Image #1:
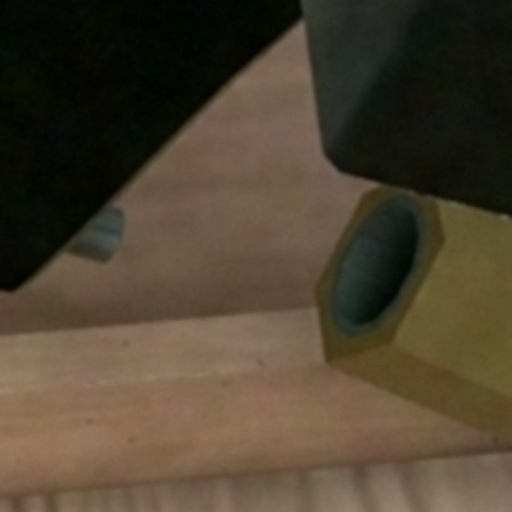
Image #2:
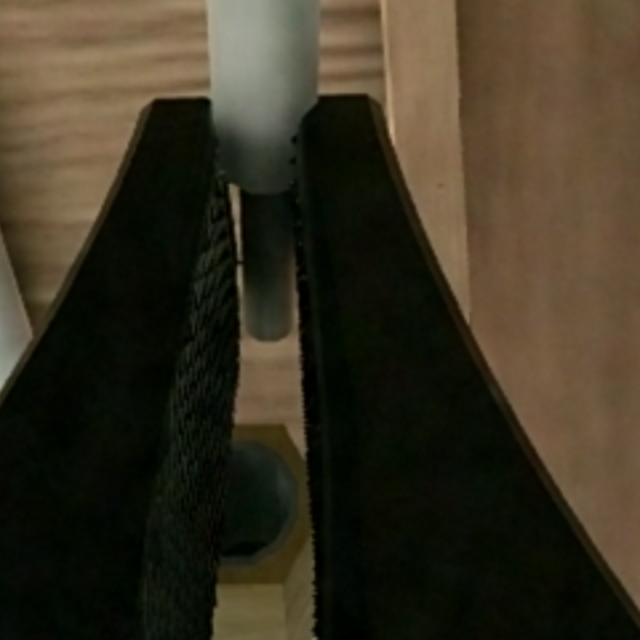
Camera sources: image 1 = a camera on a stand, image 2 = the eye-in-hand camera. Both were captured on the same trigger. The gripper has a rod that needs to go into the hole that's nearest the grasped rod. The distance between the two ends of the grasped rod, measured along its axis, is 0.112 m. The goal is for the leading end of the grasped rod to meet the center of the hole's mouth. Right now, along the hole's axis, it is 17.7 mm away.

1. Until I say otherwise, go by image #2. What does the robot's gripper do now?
Tilt the rod's tail end 10° closer to the camera, pivoting on its leading end. Move the rod 4.5 mm left and 9.4 mm closer to the camera. Then slide it straight in.
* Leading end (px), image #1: x=115, y=236
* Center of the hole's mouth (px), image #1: x=376, y=265
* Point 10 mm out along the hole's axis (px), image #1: x=271, y=218
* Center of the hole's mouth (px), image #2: x=238, y=501
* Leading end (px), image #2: x=269, y=322
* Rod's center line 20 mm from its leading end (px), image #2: x=266, y=174
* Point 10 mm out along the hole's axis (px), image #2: x=233, y=463
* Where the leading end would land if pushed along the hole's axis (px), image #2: x=274, y=400
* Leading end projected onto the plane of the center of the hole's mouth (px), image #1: x=297, y=315
